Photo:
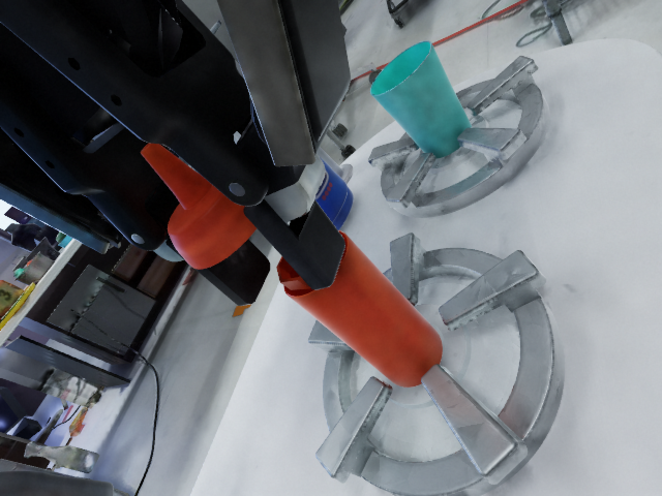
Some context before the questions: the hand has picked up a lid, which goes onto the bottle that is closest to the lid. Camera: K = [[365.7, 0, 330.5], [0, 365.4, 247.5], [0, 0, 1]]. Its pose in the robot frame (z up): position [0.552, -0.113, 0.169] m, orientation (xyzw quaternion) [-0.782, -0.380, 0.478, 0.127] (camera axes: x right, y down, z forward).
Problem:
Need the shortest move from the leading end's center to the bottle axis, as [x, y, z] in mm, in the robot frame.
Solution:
[-15.1, 3.7, 0.0]

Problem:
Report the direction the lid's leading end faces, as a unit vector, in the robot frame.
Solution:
[-0.06, -0.08, -0.99]

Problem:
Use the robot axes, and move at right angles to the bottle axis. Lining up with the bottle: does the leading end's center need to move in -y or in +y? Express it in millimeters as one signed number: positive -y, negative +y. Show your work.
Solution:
Move down in the image ≈ -7.8 mm, along [0.29, -0.96, 0.00]
Move away from the camera ≈ 13.4 mm, along [-0.96, -0.29, 0.00]
y: -7.8 × -0.96 + 13.4 × -0.29 = 3.6 mm
So: -3.6

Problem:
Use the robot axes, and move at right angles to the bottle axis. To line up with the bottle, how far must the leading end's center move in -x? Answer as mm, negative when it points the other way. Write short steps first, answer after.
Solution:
Move down in the image ≈ -7.8 mm, along [0.29, -0.96, 0.00]
Move away from the camera ≈ 13.4 mm, along [-0.96, -0.29, 0.00]
x: -7.8 × 0.29 + 13.4 × -0.96 = -15.1 mm
So: 15.1

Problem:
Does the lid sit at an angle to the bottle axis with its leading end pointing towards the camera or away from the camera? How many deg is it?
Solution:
away, 5°

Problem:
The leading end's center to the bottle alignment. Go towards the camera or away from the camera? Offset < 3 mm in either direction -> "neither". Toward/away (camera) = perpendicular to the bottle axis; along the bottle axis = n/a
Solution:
away

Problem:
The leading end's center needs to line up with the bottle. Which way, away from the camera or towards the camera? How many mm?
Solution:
away, 13.4 mm

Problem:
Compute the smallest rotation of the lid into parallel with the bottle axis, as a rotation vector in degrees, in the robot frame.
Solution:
[5, -3, 0]

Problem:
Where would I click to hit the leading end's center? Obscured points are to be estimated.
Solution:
(230, 224)

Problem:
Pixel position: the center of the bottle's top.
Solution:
(302, 251)

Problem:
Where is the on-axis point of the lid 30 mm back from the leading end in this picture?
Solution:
(150, 156)

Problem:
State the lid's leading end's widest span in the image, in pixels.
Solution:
112 px

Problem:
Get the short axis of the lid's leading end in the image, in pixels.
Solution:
42 px

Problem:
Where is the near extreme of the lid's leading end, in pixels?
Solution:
(248, 240)

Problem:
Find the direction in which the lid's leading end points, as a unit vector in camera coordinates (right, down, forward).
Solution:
[0.58, 0.58, 0.57]

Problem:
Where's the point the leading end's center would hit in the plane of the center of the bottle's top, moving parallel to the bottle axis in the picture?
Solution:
(302, 278)
